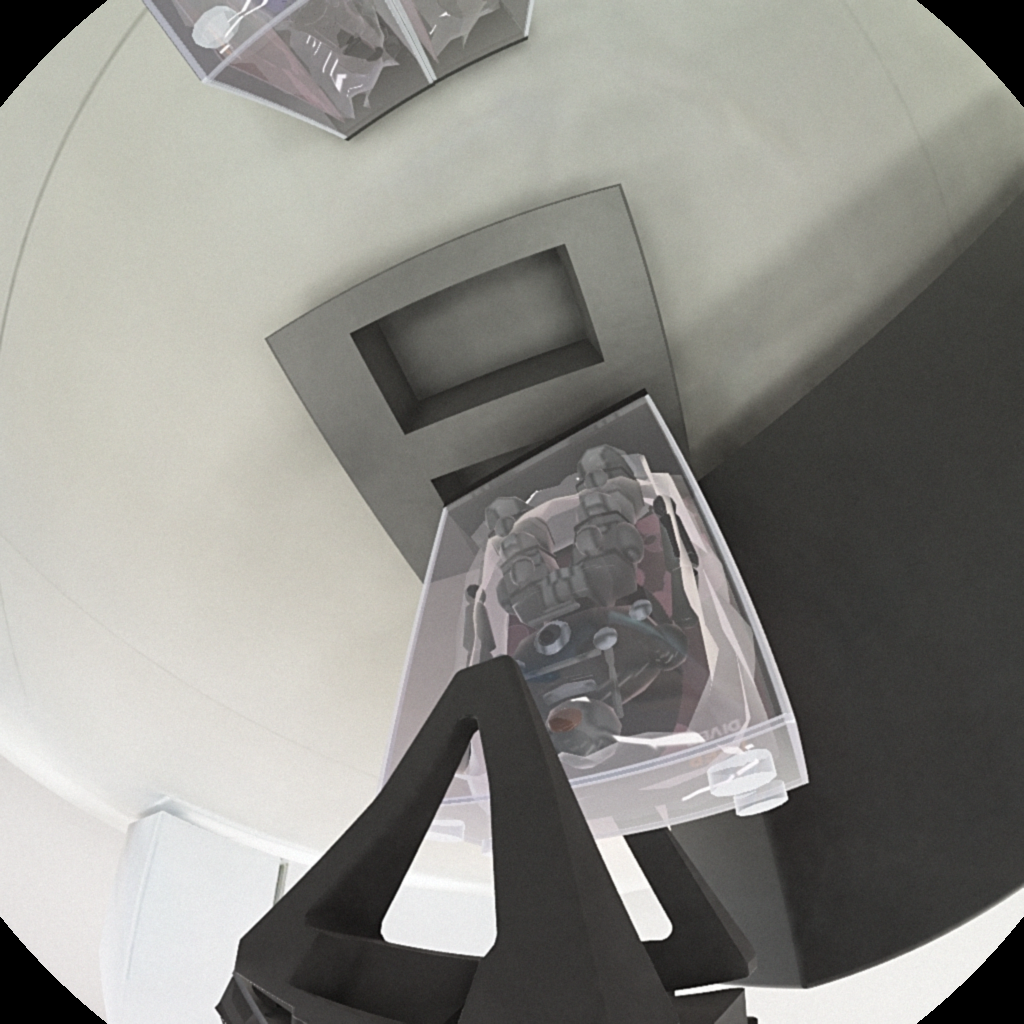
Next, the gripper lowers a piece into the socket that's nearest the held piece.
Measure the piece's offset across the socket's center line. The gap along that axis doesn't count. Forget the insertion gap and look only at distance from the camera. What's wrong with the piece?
Too close to the camera.
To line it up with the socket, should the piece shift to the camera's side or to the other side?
the other side
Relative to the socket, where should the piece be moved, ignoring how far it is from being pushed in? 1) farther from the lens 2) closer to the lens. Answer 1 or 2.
1
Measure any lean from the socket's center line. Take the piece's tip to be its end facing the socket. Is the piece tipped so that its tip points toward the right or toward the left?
Its tip points toward the right.
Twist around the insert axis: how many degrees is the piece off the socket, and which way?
13°, counterclockwise
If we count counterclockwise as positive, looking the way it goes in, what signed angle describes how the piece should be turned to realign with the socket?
-13°
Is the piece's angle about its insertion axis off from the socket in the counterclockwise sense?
Yes.
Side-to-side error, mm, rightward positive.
12.1 mm
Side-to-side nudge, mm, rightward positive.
-12.1 mm
